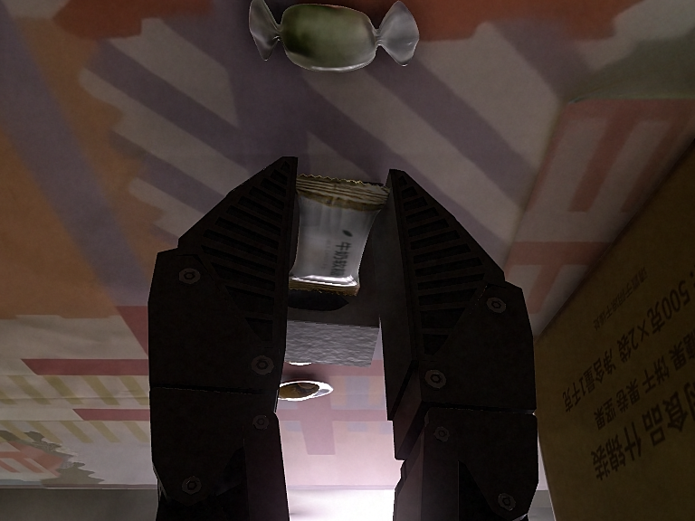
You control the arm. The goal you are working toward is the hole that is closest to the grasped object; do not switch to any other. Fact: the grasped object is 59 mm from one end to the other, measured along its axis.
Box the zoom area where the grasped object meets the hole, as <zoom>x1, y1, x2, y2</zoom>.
<zoom>240, 180, 420, 360</zoom>
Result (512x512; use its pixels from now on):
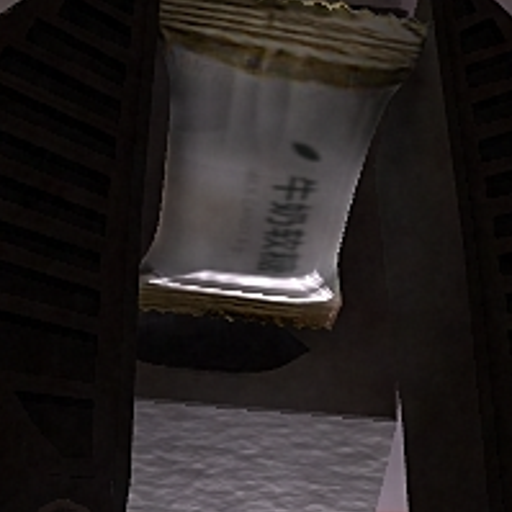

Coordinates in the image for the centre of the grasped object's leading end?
(230, 318)

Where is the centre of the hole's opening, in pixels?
(205, 339)

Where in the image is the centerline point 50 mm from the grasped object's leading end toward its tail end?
(282, 51)

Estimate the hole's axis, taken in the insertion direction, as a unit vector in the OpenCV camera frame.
[-0.07, 0.56, 0.82]

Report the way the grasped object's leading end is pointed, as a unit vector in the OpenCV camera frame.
[-0.14, 0.57, 0.81]

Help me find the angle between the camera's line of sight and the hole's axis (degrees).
30.7 degrees

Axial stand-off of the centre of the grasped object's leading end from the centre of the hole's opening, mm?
2.1 mm

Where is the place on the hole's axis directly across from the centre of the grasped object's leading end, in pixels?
(205, 330)

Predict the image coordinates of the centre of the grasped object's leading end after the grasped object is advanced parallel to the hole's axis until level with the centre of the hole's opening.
(229, 327)

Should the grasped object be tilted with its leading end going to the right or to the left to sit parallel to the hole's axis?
Right

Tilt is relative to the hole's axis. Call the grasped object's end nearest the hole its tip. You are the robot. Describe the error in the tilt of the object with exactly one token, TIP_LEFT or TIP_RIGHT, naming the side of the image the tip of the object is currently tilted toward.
TIP_LEFT

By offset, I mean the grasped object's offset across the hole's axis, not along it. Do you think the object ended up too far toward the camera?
No

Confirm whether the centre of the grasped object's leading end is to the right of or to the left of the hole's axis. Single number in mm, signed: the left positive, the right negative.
-2.9

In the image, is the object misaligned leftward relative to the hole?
No

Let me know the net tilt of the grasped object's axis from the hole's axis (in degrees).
4.0 degrees
